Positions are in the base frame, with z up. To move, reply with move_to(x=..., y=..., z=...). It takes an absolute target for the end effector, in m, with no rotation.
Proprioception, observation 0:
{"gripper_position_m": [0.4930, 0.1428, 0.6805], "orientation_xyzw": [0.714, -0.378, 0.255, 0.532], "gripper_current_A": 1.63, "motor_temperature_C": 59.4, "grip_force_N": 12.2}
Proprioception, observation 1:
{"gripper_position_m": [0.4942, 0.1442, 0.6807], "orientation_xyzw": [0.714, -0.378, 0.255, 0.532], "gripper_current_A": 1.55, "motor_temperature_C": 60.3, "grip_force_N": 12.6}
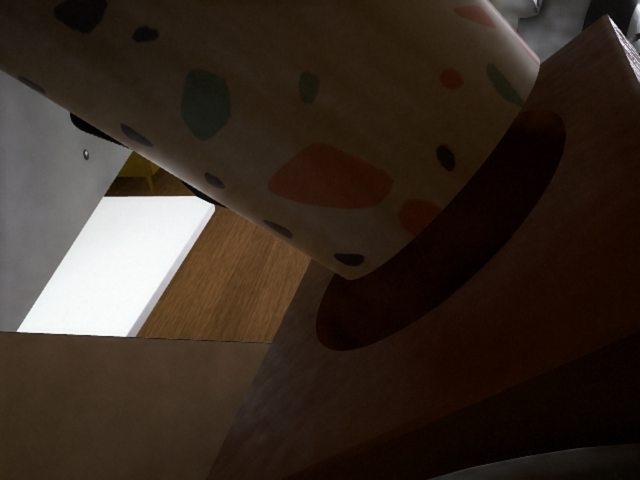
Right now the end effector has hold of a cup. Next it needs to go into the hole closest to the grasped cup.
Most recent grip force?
12.6 N

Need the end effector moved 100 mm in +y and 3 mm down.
move_to(x=0.4942, y=0.2442, z=0.6777)
